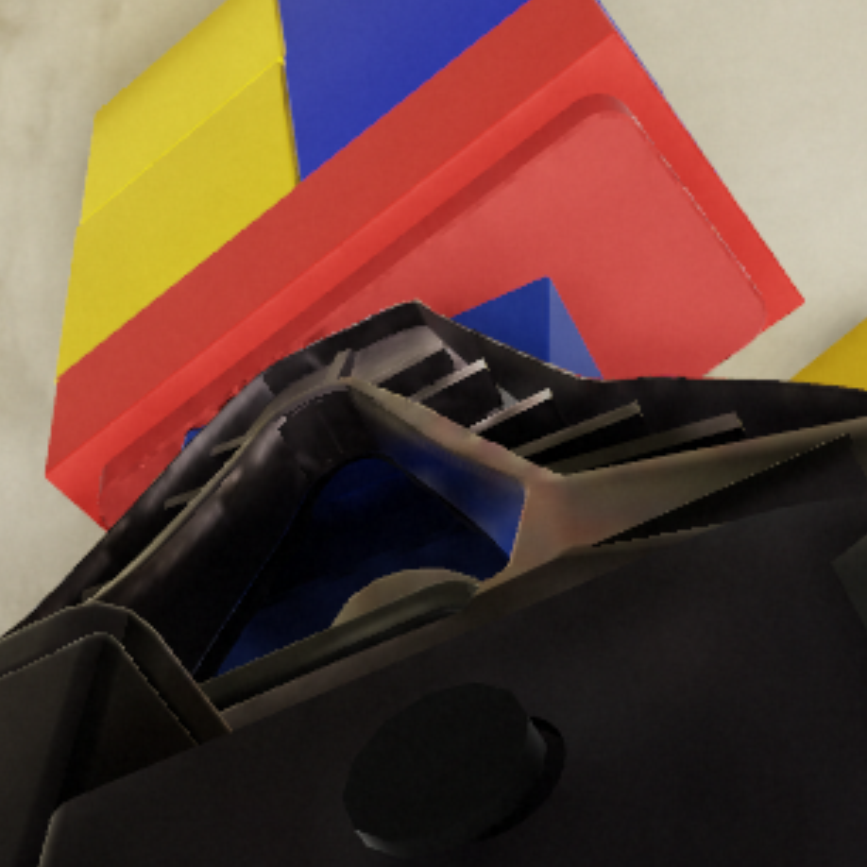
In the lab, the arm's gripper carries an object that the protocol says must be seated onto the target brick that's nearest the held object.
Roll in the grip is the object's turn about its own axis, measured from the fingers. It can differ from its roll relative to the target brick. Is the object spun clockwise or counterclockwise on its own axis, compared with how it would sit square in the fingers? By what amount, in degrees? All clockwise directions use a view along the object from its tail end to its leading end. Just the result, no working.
clockwise, 0.3°
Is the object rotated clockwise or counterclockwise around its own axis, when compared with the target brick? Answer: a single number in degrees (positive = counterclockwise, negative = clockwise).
-9.4
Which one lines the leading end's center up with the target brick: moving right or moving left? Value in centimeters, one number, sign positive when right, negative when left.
-0.03
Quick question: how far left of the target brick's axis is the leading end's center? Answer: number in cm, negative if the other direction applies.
-0.03
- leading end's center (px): (454,510)
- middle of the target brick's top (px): (428,416)
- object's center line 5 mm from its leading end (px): (451,547)
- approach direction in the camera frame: [-0.11, -0.57, 0.81]
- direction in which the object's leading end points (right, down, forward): [0.07, -0.61, 0.79]
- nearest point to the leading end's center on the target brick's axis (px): (450,511)
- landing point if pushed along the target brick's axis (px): (431,415)
